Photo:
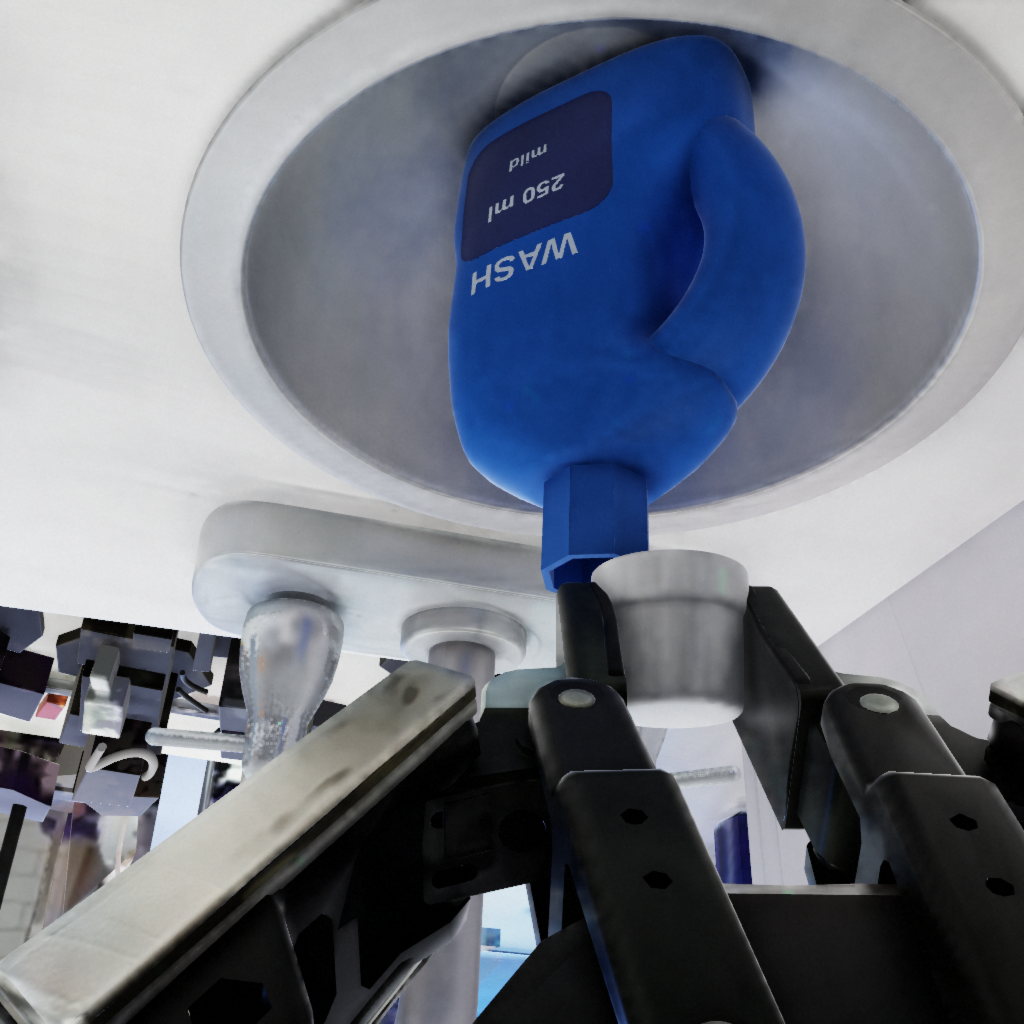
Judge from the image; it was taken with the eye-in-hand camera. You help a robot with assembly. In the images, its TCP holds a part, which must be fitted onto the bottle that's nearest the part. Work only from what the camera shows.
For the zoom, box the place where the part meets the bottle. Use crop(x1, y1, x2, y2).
crop(380, 300, 860, 780)
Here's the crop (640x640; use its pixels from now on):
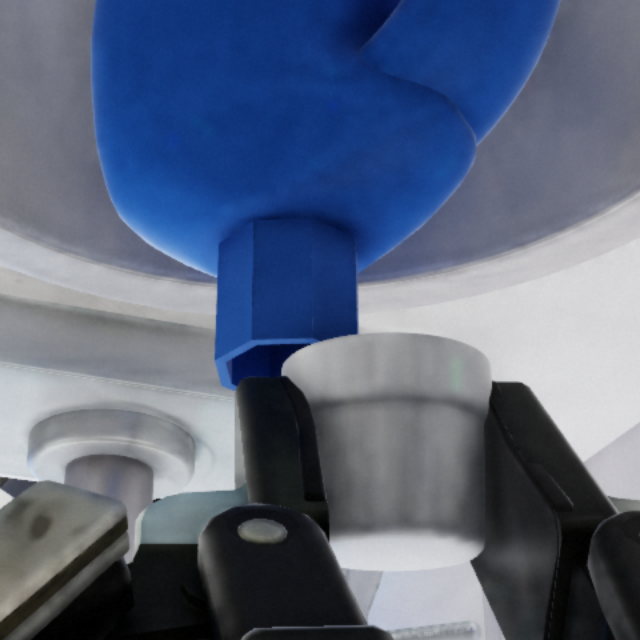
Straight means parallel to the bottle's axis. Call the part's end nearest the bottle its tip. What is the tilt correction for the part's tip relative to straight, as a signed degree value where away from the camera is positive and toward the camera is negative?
+7°
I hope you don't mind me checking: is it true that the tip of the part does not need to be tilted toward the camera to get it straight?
Yes
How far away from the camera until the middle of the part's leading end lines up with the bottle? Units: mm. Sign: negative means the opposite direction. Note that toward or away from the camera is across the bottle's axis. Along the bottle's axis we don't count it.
12.6
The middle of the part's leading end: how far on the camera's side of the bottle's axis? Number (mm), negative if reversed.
12.6
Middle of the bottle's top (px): (288, 372)
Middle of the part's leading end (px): (385, 368)
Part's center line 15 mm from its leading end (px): (389, 487)
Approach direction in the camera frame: [0.04, -0.86, 0.50]
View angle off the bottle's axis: 63 deg
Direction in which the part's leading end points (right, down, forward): [0.03, -0.92, 0.39]
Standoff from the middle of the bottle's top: 5.9 mm
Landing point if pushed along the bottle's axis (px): (383, 325)
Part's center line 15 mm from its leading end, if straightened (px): (390, 482)
